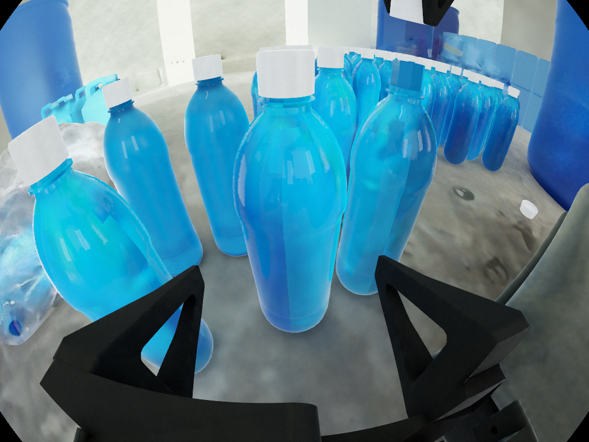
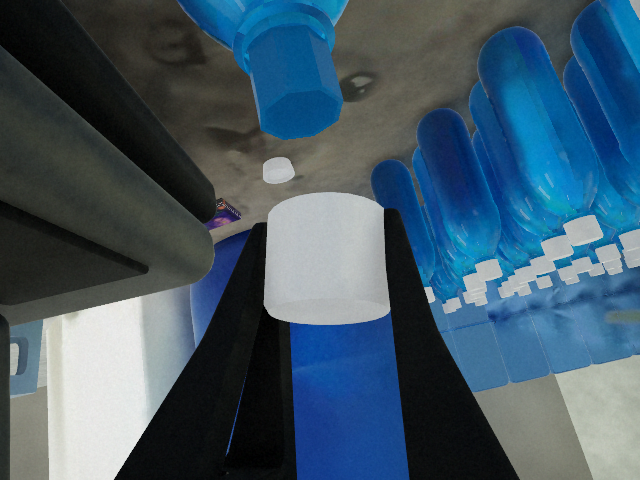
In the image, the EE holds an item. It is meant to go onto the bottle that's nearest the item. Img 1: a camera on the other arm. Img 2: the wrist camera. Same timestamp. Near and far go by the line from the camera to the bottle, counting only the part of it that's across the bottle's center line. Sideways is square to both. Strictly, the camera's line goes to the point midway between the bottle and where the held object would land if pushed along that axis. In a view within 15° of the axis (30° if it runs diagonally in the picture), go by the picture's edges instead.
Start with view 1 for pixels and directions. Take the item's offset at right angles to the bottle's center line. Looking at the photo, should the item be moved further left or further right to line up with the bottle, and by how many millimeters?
Further right, 1.9 mm

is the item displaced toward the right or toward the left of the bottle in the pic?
toward the left

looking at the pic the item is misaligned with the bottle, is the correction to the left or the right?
to the right

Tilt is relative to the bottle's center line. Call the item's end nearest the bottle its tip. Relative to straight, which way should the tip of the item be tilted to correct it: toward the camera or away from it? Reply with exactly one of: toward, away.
toward

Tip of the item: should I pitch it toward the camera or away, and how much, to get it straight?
Toward, 12°

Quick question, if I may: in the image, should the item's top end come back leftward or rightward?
It should come back 4° leftward.

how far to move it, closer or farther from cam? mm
farther, 1.6 mm

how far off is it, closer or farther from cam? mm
closer, 1.6 mm

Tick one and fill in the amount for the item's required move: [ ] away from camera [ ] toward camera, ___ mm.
Away from camera, 1.6 mm
